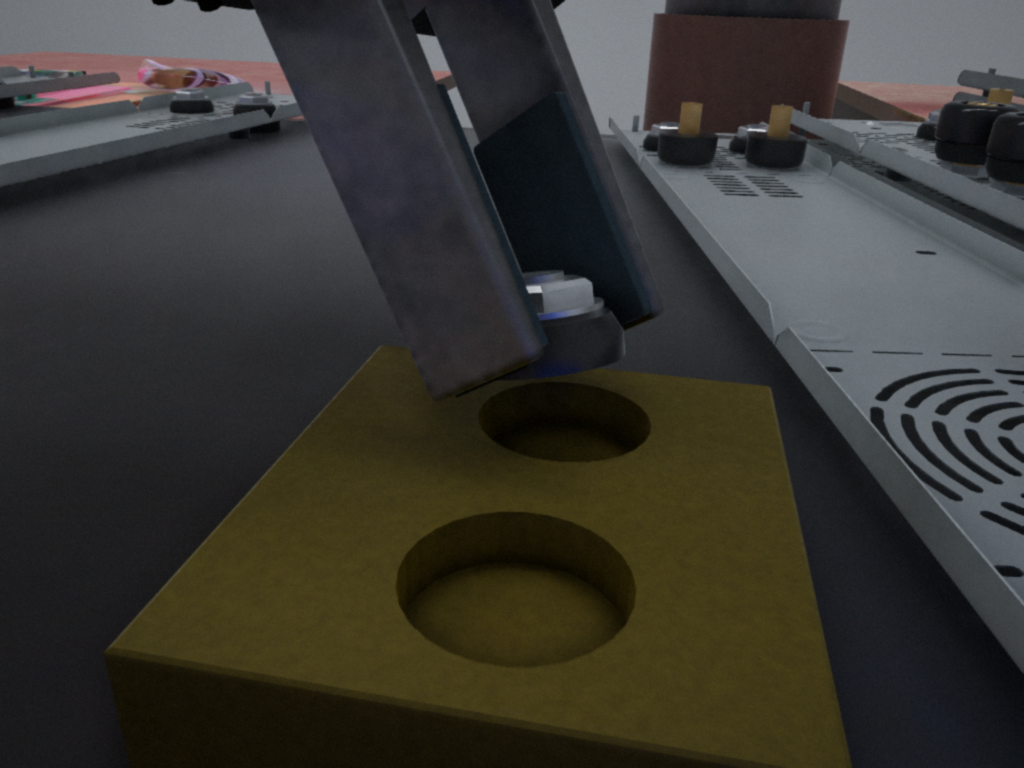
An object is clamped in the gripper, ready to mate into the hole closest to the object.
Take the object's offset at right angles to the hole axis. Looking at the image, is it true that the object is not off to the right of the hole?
Yes
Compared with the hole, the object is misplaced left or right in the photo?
Left
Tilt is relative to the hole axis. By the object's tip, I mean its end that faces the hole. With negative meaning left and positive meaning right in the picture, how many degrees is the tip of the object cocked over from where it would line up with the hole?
9°
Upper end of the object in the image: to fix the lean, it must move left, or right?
right
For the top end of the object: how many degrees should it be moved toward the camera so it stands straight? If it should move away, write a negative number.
+13°
